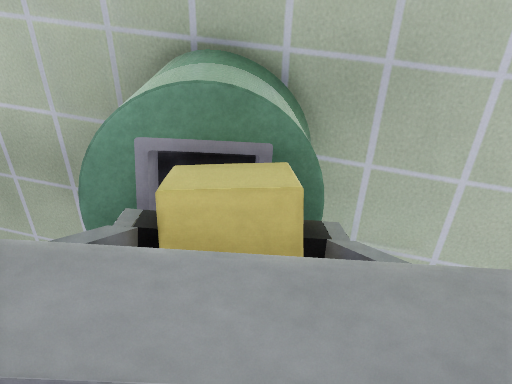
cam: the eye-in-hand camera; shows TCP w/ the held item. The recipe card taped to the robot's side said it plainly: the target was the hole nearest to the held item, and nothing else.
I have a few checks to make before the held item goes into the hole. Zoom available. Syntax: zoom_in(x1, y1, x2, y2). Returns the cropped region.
zoom_in(60, 70, 360, 370)
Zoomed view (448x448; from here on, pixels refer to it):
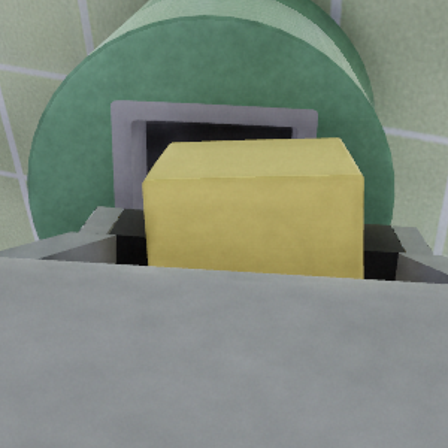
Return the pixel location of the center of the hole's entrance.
(213, 201)
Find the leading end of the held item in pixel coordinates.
(258, 223)
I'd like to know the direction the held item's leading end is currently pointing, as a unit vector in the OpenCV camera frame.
[-0.06, -0.22, 0.97]
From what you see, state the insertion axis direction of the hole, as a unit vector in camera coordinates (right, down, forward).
[-0.04, -0.37, 0.93]
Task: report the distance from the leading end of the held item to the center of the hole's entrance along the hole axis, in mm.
12.8 mm
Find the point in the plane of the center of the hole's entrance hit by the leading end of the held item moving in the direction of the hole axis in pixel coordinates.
(258, 199)
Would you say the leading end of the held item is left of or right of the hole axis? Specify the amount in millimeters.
Right, 9.7 mm
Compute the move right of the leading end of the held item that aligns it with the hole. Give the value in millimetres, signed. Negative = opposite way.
-9.7
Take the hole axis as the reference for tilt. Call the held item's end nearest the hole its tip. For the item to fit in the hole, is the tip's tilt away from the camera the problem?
Yes
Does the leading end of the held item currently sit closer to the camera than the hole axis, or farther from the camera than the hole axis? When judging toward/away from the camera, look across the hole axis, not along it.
Closer
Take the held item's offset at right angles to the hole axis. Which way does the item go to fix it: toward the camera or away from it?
Away from the camera, 1.4 mm.
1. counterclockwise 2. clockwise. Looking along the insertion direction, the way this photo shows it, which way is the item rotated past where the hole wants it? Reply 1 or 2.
1
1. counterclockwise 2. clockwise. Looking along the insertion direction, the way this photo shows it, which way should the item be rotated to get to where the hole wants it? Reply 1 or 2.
2
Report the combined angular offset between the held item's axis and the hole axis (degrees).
9°
